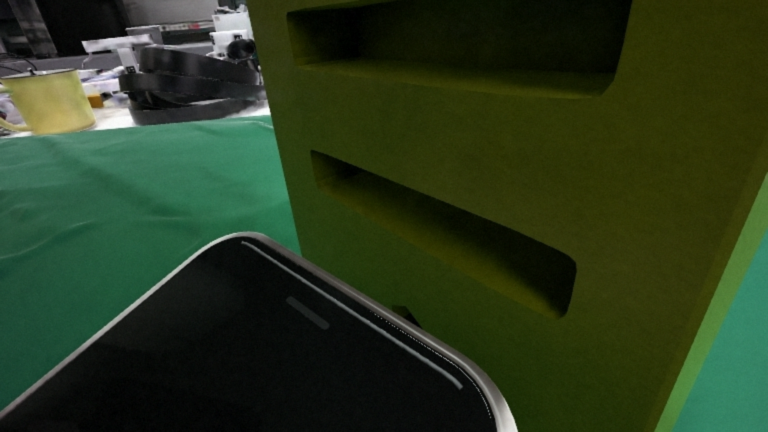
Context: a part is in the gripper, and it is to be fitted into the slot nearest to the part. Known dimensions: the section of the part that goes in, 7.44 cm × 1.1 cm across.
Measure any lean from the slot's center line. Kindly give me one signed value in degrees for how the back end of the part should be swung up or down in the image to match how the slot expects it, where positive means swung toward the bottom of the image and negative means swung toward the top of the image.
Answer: -19°
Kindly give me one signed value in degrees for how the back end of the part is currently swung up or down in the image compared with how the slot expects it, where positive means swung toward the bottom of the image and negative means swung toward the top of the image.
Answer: +19°
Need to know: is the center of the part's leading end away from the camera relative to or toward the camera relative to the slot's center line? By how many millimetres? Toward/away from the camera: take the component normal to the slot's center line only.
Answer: toward, 3.9 mm
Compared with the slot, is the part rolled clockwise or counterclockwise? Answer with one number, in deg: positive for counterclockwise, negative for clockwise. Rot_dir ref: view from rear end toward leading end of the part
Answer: -2
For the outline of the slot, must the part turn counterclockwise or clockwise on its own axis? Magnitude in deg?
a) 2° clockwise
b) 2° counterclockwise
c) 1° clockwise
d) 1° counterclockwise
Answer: b
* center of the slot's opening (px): (399, 211)
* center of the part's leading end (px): (352, 293)
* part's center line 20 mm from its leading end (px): (267, 387)
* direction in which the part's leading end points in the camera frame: [0.63, -0.65, 0.43]
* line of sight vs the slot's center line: 56°
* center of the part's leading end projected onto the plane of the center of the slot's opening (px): (430, 249)
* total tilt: 20°
